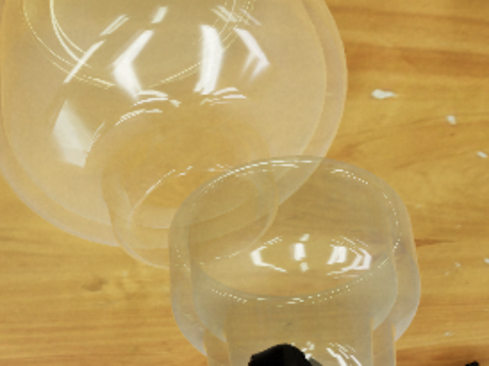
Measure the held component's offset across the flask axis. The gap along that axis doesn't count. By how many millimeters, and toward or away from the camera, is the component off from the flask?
9.2 mm toward the camera.

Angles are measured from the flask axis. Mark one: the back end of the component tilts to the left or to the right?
left

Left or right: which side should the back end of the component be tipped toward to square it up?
Right

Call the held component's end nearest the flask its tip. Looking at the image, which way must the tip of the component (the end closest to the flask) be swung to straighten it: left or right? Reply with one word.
left

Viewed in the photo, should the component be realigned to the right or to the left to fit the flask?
Left

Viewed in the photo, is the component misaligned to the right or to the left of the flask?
Right
